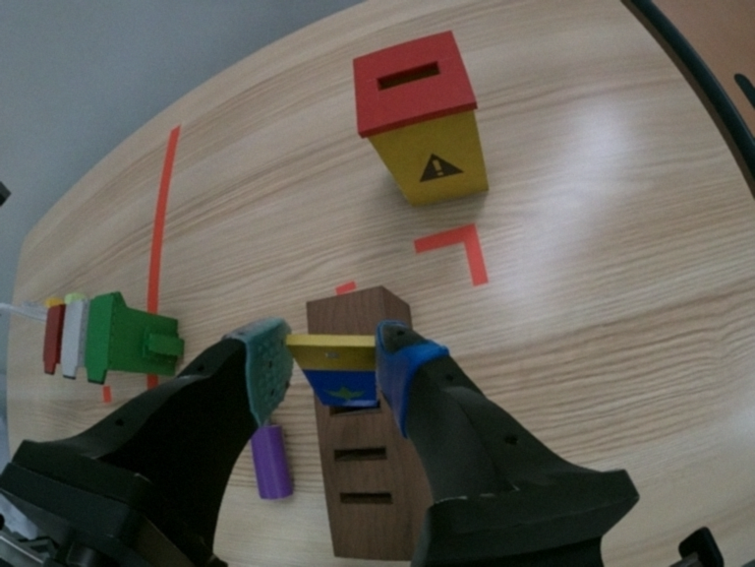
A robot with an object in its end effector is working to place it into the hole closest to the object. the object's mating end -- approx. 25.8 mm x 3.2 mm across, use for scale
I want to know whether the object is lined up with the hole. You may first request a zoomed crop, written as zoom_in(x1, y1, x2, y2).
zoom_in(140, 307, 400, 567)
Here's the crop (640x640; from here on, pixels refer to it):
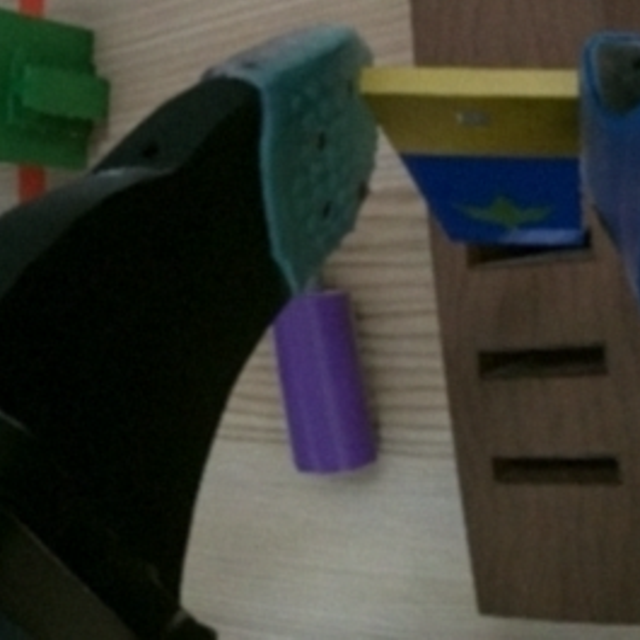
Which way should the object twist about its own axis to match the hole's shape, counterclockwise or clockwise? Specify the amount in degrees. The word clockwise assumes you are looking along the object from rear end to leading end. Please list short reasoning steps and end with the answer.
Across its leading end, its midline runs from (450,234) to (583,237)
Matched to the hole, that would run from (450,238) to (583,232)
So it's rolled about 4° clockwise
=> 4° counterclockwise
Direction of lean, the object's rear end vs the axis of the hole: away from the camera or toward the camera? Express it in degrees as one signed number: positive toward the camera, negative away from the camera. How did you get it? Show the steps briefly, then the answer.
Leading end at (516,236)
50 mm back along its center line: (489,153)
If it were straight, that would be at (373,252)
The difference has a component of 112.1 px toward the camera
At about 6.06 px/mm, that's 112.1 / 6.06 = 18.5 mm
Its rear end leans asin(18.5 / 50) = 22° that way, so its leading end points away from the camera
=> 22
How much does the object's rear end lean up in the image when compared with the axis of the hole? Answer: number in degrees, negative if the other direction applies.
14
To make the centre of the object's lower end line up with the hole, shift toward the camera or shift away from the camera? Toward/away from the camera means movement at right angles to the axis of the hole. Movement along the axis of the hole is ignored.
Away
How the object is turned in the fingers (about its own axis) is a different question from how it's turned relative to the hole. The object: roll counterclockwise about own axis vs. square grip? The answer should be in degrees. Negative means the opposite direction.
-1
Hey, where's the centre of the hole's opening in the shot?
(526,249)
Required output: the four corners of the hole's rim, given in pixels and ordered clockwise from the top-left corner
(463,239), (589,227), (593,259), (466,269)
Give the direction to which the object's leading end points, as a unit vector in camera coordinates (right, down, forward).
[0.01, 0.53, 0.85]
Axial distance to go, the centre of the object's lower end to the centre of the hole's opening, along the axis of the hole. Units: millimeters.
12.9 mm
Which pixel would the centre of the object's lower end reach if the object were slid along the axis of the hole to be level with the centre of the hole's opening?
(542,232)
